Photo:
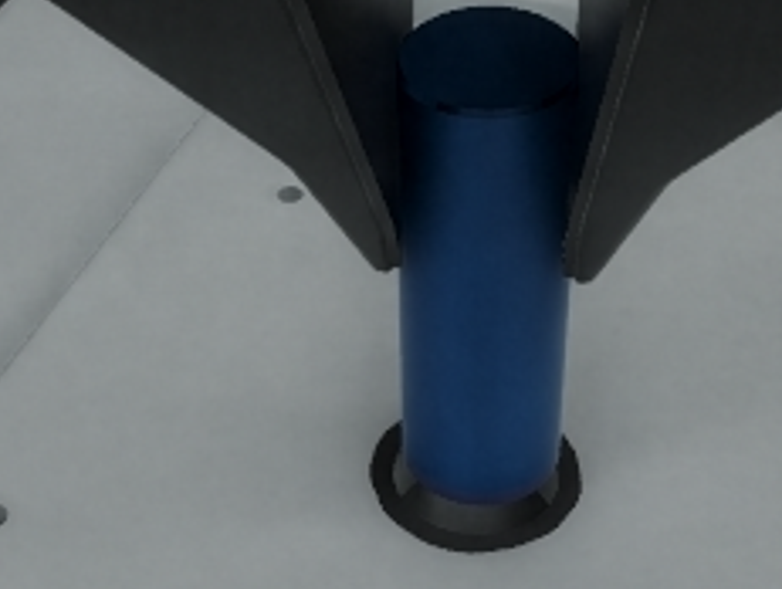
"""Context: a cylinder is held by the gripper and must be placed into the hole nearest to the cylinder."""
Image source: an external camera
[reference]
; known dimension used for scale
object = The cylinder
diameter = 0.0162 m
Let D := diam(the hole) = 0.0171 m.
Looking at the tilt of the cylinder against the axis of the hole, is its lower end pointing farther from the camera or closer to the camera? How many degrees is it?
farther, 3°
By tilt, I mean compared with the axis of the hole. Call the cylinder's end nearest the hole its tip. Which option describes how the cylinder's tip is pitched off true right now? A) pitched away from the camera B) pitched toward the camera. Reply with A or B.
A
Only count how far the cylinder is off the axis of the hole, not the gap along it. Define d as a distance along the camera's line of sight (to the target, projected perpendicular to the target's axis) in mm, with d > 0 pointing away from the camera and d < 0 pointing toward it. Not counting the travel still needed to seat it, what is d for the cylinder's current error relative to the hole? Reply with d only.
1
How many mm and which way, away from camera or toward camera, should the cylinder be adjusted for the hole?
1 mm toward the camera.
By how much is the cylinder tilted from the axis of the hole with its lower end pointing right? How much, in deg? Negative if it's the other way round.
1
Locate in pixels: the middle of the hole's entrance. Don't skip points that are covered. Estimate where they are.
(475, 472)
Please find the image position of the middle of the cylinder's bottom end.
(480, 449)
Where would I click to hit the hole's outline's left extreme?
(392, 468)
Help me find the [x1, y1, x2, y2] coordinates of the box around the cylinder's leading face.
[402, 393, 559, 509]
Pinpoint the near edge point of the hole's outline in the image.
(473, 535)
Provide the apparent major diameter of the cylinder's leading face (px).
157 px
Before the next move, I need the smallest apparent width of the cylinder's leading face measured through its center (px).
116 px
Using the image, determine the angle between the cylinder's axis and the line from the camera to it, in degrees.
42°
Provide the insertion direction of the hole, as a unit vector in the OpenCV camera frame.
[0.06, 0.76, 0.64]
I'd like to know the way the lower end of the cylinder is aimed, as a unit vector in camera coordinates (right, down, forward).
[0.08, 0.73, 0.68]
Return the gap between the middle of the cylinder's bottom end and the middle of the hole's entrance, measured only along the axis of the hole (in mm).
3 mm
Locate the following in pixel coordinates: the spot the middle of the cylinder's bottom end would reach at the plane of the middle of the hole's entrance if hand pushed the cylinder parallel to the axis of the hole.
(479, 466)
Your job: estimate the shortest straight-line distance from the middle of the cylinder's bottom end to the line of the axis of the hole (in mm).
1 mm
